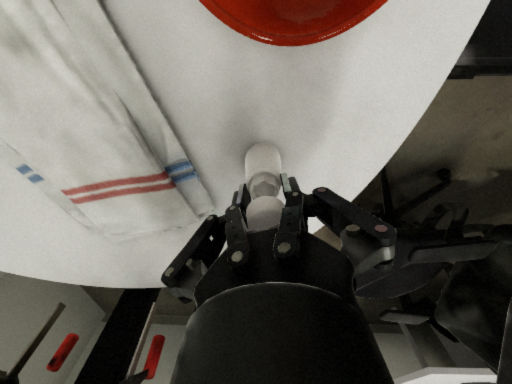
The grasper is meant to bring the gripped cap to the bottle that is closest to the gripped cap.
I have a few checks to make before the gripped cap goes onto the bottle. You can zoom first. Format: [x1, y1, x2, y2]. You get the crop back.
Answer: [200, 150, 300, 250]
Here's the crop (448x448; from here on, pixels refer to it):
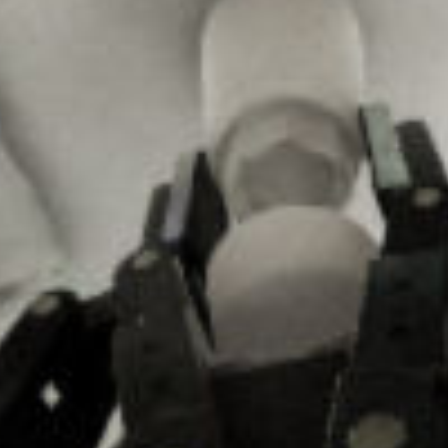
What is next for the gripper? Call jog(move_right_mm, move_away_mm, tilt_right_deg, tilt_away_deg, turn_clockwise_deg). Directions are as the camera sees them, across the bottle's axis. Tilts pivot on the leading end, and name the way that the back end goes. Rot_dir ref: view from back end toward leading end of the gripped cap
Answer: jog(0.0, 2.0, 0, 3, 0)
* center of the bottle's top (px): (289, 193)
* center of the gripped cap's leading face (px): (296, 282)
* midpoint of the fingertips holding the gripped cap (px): (290, 154)
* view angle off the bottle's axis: 37 deg
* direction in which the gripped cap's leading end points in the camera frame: [0.00, -0.55, 0.83]
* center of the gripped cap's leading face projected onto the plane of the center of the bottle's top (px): (288, 186)
